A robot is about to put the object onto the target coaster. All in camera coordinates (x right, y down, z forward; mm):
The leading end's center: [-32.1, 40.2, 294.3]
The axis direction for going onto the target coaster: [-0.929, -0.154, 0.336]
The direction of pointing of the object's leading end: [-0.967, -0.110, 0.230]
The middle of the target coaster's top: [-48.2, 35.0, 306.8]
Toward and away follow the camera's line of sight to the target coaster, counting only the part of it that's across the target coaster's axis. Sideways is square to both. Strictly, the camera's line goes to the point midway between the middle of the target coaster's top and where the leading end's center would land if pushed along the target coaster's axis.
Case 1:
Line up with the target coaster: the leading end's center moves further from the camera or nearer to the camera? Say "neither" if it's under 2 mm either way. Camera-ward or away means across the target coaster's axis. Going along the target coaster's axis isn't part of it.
further
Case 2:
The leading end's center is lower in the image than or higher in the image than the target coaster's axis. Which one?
lower
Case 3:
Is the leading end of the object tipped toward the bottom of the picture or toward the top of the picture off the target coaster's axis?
down
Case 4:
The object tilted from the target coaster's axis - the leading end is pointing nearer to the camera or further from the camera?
nearer
